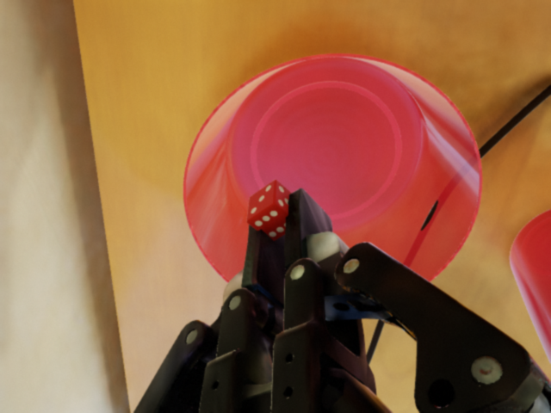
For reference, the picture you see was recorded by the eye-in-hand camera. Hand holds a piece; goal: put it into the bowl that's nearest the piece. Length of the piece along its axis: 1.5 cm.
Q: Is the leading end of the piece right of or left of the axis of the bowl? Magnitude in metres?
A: 0.022 m left
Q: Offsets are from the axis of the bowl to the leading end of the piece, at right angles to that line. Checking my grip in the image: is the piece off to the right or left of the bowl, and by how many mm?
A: Left, 22 mm
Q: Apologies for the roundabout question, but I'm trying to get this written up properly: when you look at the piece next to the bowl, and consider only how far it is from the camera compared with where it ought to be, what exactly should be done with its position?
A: Move it farther from the camera
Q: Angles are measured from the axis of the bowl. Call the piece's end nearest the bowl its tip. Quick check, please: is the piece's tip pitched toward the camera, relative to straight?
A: Yes
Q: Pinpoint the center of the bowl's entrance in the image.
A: [329, 205]
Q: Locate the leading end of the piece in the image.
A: [274, 198]
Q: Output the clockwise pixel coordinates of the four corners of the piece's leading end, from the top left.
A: [248, 196], [275, 177], [300, 199], [273, 217]
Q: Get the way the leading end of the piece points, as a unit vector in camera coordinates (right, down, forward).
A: [0.03, -0.68, 0.74]
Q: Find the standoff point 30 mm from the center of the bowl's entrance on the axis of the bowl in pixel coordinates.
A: [335, 247]
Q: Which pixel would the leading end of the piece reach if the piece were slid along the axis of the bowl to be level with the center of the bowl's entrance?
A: [275, 191]
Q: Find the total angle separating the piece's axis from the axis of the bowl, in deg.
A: 13
